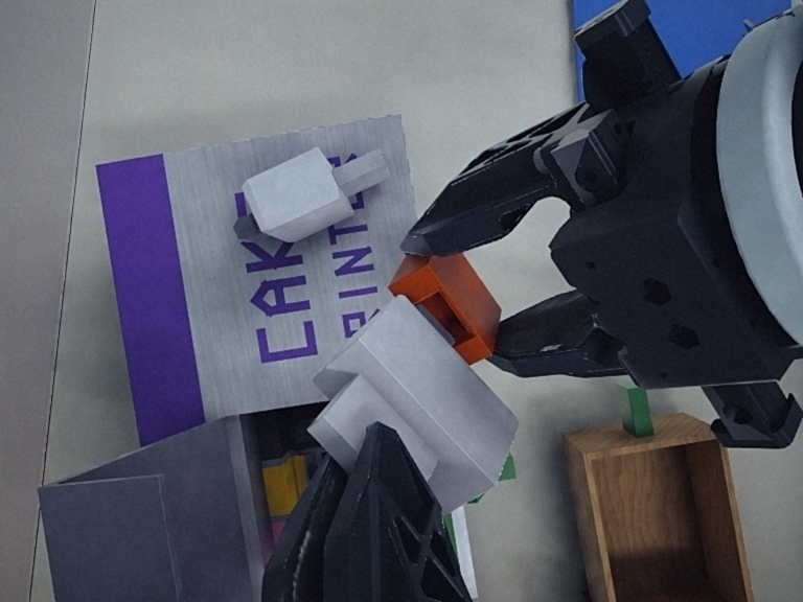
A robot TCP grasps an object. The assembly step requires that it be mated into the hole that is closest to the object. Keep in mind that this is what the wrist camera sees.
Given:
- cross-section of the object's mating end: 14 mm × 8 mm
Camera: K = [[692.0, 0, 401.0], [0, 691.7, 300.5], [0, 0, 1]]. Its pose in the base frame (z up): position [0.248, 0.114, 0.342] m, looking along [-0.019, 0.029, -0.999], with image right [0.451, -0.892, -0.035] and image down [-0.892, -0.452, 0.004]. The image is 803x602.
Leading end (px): (431, 325)
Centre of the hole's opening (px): (440, 320)
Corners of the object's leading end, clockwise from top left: (407, 315), (423, 302), (455, 336), (438, 348)
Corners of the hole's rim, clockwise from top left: (408, 306), (438, 289), (471, 335), (442, 350)
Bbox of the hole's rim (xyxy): [408, 289, 471, 350]
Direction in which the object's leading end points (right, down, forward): [0.35, -0.38, 0.85]
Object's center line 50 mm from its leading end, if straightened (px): (385, 440)
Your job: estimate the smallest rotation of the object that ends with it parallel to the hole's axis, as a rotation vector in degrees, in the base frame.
[7, 0, 4]
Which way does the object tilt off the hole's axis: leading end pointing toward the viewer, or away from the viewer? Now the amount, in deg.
Away, 1 degree
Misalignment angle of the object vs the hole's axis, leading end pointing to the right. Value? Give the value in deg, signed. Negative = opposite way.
+8
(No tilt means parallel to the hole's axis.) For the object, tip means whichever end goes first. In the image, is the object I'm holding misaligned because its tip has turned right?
Yes
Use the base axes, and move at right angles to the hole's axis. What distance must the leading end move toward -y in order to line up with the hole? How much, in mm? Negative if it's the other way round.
+1.8
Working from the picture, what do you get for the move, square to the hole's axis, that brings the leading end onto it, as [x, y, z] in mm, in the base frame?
[0.4, -1.8, 0.2]
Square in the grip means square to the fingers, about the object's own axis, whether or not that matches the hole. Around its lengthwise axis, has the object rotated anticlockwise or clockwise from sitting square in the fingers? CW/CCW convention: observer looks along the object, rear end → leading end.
Anticlockwise
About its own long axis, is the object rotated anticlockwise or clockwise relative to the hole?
Anticlockwise
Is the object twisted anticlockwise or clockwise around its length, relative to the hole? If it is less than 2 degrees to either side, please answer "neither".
Anticlockwise
